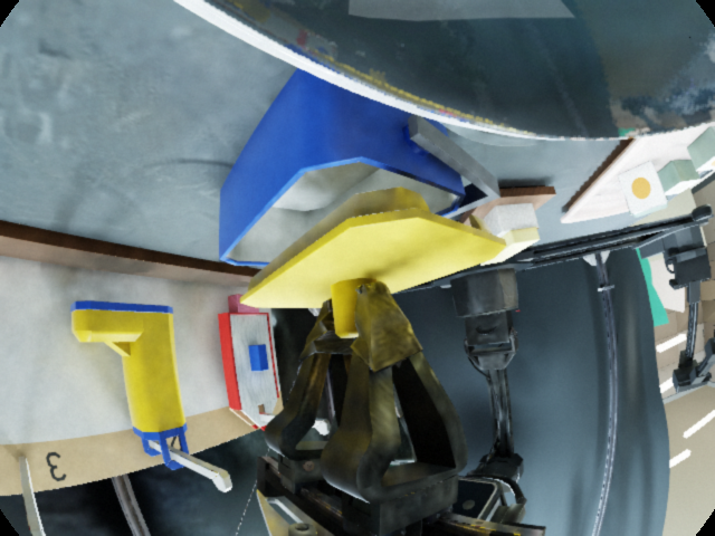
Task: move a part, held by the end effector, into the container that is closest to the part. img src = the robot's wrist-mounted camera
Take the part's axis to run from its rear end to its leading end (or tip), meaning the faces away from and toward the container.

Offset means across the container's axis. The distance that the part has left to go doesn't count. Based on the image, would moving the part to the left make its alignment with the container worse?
No
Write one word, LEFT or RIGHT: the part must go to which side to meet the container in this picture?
LEFT
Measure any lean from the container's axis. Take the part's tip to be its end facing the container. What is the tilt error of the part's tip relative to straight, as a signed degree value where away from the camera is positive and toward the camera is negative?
+5°
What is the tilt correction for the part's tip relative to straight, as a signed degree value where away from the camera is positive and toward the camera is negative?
-5°
